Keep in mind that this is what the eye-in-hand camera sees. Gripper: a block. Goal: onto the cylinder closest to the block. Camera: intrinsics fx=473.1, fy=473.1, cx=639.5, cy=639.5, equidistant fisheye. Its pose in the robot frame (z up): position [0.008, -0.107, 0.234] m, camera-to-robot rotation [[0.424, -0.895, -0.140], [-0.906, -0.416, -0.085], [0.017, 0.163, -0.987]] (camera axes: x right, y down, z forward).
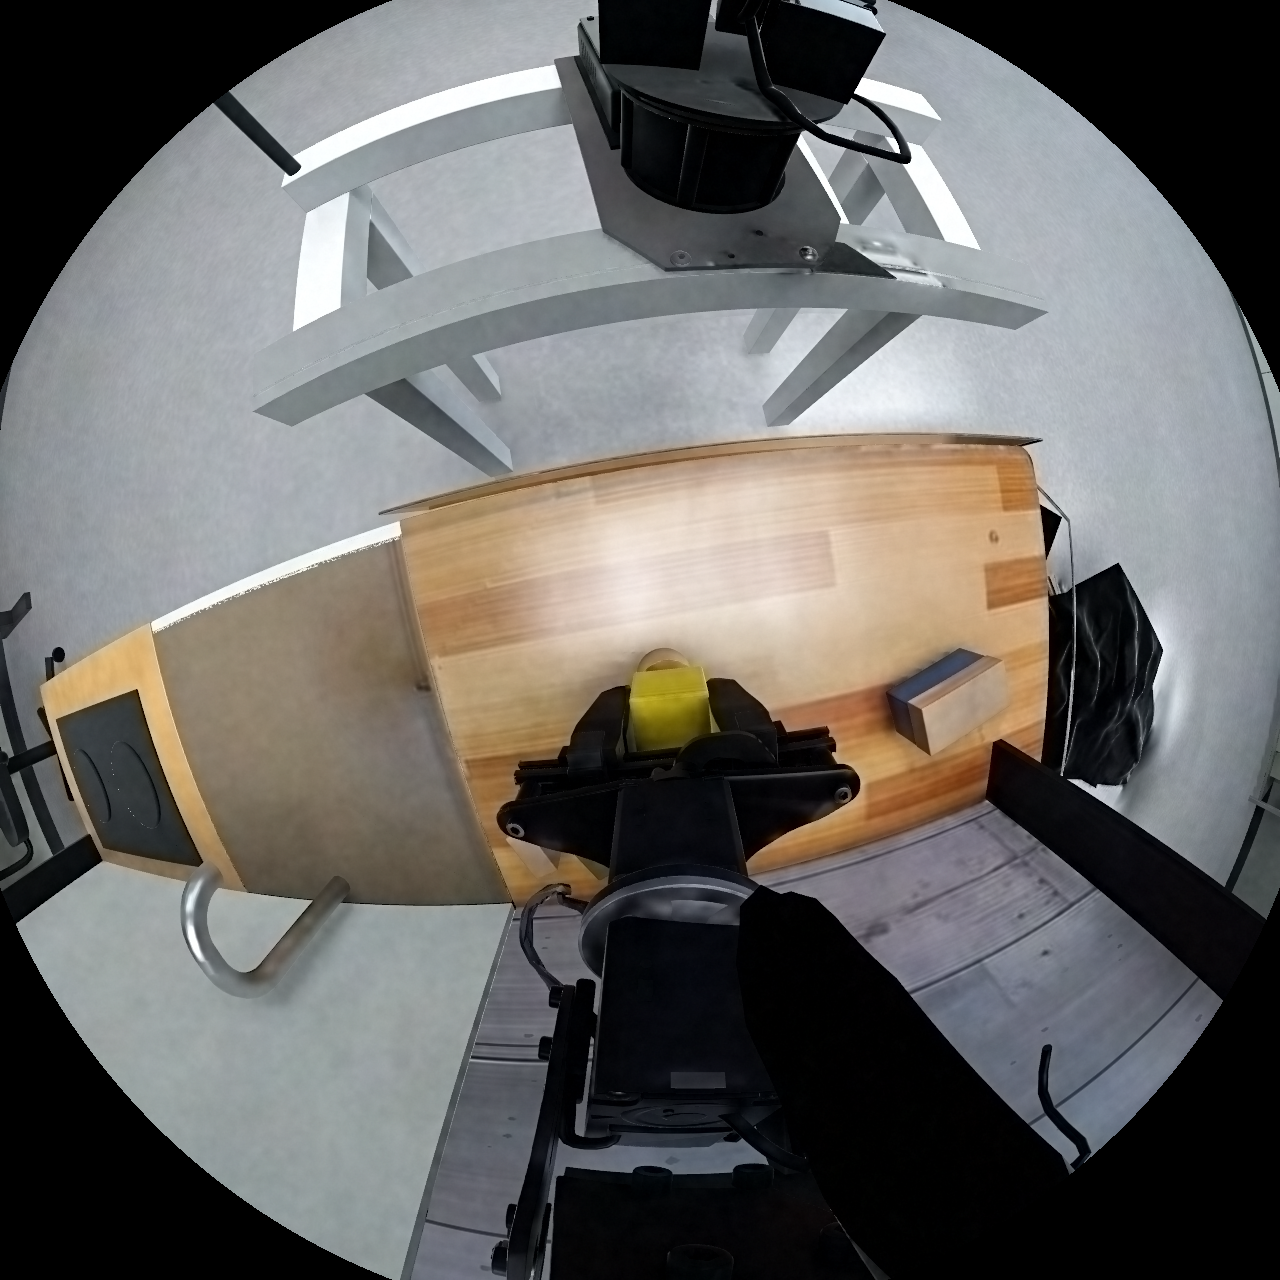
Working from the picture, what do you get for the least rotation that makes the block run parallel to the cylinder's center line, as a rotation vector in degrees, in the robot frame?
[1, 7, 0]
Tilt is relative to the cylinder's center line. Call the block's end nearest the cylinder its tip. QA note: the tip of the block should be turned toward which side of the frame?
Left
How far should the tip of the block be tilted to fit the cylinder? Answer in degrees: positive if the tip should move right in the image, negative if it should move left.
-5°
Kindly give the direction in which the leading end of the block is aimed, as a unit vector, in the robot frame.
[0.12, -0.01, -0.99]
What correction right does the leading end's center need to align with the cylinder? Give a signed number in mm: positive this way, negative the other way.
0.2
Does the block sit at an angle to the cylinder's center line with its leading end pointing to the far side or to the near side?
Near side
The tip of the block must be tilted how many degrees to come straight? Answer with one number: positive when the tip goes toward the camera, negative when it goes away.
-5°
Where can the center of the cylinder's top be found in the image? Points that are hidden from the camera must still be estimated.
(668, 690)
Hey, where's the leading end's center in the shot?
(671, 702)
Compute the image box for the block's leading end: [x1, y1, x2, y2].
[633, 664, 707, 737]
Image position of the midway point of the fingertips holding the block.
(671, 707)
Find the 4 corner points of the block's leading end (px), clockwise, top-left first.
(633, 671), (702, 664), (707, 730), (641, 737)
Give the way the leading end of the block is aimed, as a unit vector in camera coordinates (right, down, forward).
[0.04, -0.26, 0.96]
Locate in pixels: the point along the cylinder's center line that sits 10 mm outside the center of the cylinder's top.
(670, 696)
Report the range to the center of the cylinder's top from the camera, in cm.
21.1 cm
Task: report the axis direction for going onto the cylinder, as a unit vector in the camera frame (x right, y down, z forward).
[-0.02, -0.16, 0.99]
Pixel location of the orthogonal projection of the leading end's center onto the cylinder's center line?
(671, 702)
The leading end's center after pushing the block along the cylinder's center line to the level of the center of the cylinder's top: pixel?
(667, 690)
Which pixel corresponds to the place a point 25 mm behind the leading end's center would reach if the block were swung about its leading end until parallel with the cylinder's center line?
(676, 722)
